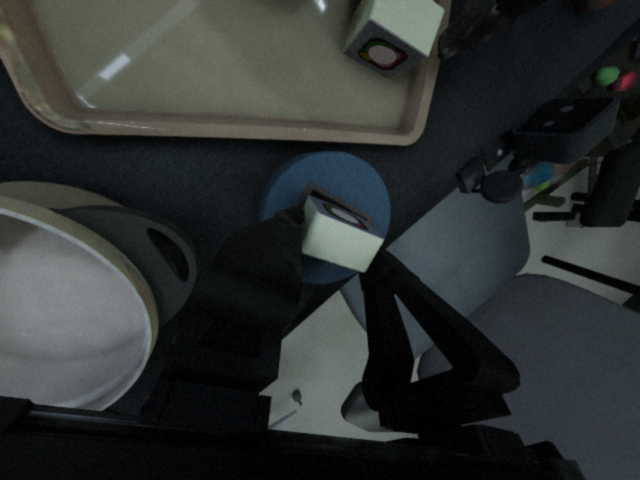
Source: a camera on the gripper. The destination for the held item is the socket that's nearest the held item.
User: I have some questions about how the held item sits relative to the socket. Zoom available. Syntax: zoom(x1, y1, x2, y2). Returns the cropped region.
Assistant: zoom(250, 130, 400, 280)
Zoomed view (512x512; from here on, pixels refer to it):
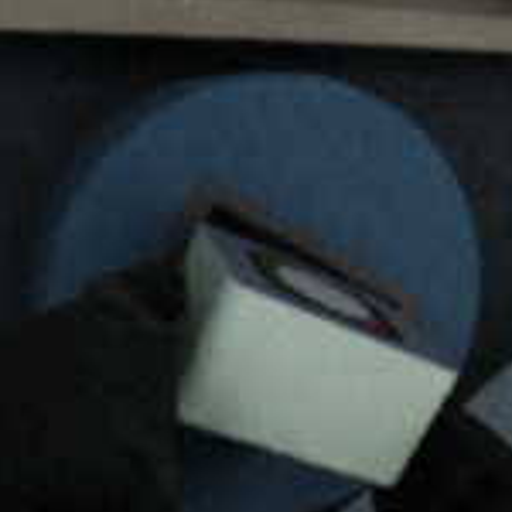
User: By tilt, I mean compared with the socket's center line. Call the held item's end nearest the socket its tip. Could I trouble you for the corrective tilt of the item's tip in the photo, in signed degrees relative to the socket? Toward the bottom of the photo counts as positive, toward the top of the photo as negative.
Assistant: +3°
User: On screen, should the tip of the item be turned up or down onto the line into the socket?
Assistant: down
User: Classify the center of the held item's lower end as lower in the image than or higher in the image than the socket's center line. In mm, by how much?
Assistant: 2.8 mm higher
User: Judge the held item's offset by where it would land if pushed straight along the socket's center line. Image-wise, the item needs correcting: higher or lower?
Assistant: Lower
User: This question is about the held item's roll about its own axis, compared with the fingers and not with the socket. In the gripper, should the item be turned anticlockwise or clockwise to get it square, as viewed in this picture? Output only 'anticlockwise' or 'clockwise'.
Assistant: clockwise
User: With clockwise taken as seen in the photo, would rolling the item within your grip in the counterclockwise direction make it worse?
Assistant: Yes
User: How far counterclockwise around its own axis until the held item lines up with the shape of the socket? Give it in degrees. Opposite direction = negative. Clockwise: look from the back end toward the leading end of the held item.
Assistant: -5
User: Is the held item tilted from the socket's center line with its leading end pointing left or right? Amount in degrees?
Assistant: 9° right
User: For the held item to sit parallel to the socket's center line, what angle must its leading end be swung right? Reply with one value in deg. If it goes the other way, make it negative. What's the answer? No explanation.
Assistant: -9
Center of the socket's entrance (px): [279, 321]
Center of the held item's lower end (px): [269, 313]
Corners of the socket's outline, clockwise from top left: [215, 200], [402, 303], [333, 424], [144, 340]
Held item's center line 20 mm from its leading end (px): [294, 355]
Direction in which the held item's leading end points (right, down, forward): [-0.15, -0.40, 0.90]
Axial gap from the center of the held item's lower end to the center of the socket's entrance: 3.8 mm
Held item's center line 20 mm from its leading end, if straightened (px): [313, 346]
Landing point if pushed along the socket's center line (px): [263, 307]
